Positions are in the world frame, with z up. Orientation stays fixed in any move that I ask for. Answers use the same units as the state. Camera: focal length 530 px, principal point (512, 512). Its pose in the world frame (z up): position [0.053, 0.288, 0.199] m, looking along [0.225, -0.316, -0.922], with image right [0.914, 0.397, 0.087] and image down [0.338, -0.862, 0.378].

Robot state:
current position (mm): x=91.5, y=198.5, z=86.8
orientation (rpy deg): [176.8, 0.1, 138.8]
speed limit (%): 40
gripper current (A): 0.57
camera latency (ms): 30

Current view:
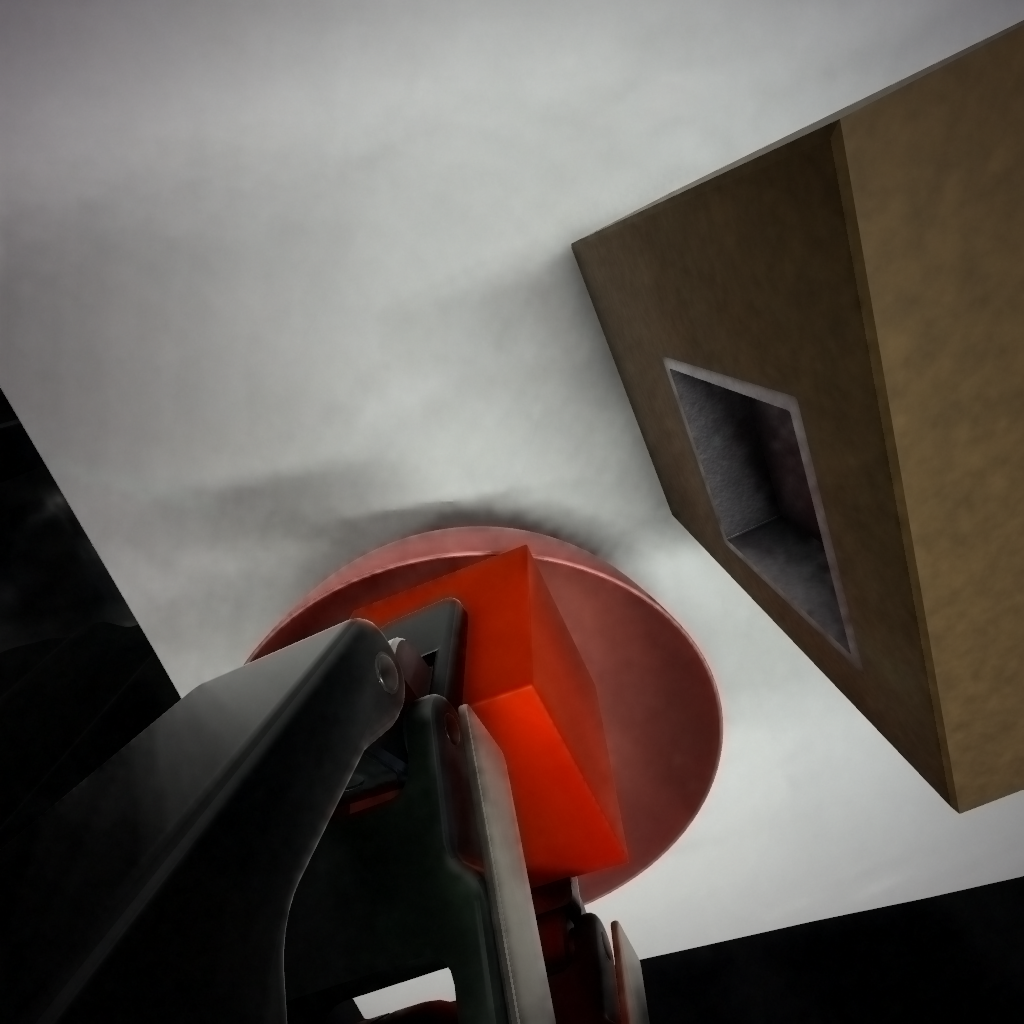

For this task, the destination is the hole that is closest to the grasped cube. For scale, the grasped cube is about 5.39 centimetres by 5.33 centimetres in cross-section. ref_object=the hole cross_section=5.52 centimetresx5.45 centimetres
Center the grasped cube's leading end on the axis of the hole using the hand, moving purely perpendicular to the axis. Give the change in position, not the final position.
x=-17.4, y=15.3, z=-8.6
